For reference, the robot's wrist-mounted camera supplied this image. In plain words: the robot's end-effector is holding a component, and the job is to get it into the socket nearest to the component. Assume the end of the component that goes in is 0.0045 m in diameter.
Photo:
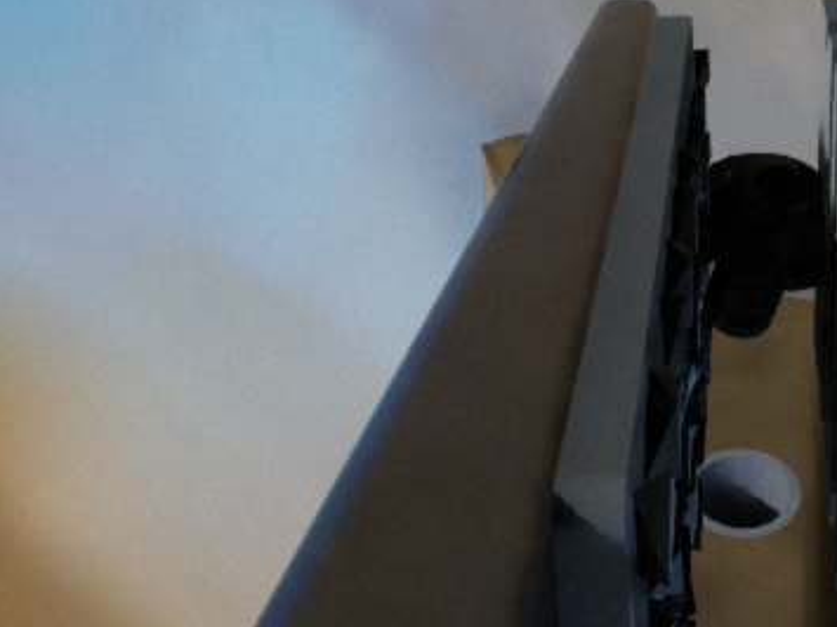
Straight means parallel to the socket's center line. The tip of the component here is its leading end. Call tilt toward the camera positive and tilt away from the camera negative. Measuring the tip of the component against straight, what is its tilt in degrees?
-16°
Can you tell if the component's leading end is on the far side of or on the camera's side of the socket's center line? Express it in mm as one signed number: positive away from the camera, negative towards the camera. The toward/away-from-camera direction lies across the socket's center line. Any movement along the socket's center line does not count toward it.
-1.8
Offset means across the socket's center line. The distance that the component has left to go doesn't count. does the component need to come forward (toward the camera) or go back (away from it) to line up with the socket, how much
back, 1.8 mm
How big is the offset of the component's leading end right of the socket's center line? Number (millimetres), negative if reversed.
-1.0
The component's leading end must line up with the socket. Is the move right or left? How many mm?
Right, 1.0 mm
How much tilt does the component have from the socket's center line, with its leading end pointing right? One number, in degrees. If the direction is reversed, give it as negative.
-12
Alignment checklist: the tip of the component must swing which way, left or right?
right
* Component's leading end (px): x=736, y=312
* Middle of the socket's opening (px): x=741, y=491
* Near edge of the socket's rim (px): x=739, y=528
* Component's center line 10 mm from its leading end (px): x=778, y=204
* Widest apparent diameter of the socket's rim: 97 px
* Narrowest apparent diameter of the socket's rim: 71 px
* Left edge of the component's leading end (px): x=700, y=305
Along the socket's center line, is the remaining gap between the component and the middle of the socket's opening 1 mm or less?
No
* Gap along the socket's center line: 15.9 mm
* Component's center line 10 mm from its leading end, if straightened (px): x=743, y=170
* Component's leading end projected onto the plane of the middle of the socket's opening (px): x=725, y=510
